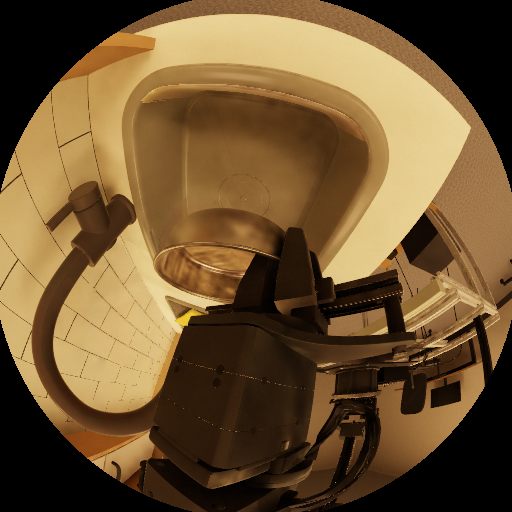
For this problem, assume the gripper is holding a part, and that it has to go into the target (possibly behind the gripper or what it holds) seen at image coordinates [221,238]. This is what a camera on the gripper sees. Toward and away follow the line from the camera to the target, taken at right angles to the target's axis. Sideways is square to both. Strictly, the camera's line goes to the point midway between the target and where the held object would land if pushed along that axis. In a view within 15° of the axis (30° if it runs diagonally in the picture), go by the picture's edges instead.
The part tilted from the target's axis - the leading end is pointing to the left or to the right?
left
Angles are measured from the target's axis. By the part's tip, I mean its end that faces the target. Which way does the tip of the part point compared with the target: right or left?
Left
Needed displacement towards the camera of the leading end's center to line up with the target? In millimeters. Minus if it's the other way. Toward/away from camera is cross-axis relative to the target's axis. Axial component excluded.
-7.6
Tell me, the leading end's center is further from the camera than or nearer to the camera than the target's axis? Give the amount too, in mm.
nearer, 7.6 mm
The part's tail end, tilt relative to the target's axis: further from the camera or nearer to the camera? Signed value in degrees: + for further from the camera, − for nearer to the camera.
8.9
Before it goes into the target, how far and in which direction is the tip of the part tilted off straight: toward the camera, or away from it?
8.9° toward the camera
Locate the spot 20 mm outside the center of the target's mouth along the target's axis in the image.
[212, 256]
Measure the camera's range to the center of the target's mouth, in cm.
14.7 cm
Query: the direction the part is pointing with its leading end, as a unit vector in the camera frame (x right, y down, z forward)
[0.06, -0.87, 0.49]
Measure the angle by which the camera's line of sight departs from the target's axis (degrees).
47.1 degrees
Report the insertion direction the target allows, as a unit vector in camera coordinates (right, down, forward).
[0.20, -0.72, 0.66]
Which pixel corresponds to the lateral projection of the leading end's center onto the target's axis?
[216, 247]
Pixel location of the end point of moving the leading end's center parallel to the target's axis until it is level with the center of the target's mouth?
[235, 237]
